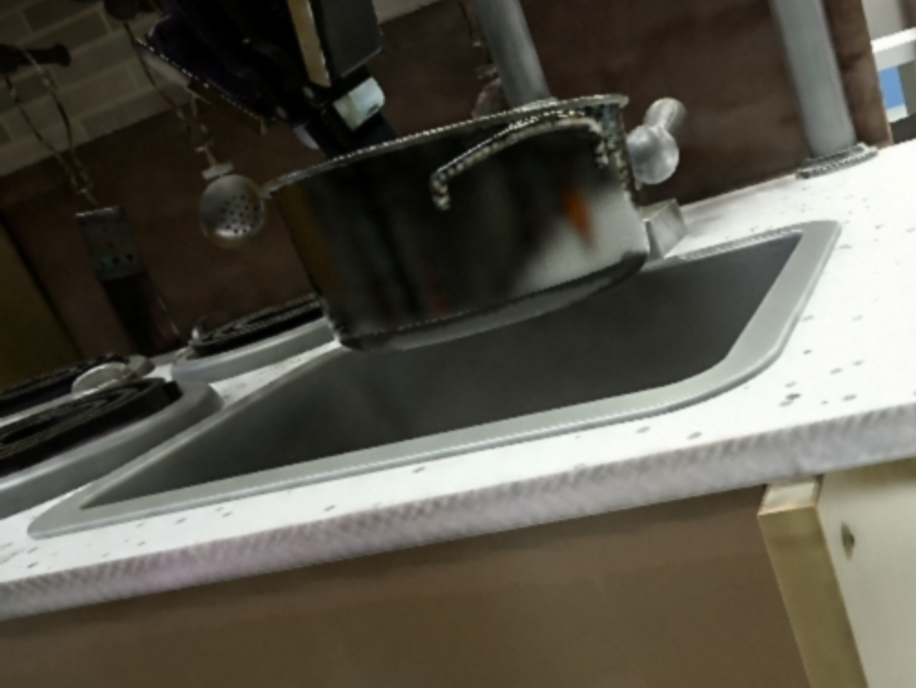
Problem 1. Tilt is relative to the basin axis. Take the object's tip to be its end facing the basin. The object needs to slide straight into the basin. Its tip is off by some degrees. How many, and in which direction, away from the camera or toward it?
3.3 degrees, toward the camera.
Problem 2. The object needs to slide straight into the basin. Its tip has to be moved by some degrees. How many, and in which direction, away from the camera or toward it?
3.3 degrees, away from the camera.
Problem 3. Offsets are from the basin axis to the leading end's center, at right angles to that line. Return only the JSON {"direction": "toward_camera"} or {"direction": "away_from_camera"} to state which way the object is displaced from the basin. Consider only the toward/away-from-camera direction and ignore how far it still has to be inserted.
{"direction": "away_from_camera"}
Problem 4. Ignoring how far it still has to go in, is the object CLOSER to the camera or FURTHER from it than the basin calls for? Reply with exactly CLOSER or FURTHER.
FURTHER
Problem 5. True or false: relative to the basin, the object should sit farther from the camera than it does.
False
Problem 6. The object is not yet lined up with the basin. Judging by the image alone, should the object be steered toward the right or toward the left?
Toward the left
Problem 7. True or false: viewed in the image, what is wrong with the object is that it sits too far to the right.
True
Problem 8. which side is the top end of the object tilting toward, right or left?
right
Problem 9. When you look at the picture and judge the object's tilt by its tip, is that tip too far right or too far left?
The tip is too far left.
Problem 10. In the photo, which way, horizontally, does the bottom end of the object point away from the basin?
Left
